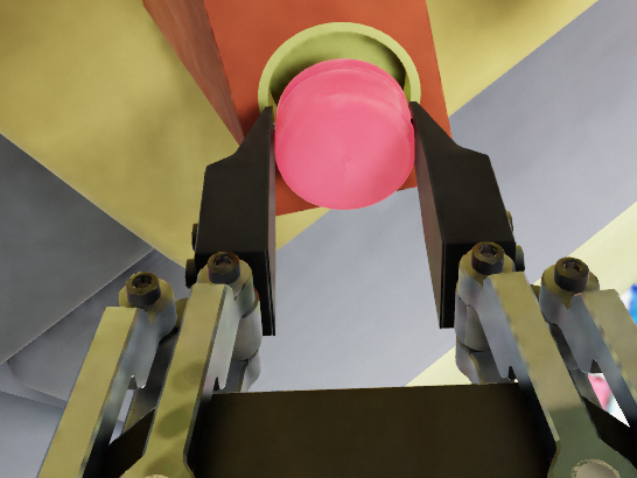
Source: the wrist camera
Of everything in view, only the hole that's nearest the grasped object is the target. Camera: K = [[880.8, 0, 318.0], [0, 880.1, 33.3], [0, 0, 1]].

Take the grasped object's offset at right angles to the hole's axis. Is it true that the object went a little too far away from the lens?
Yes

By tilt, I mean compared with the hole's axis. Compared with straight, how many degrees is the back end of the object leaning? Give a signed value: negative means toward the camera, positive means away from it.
+4°
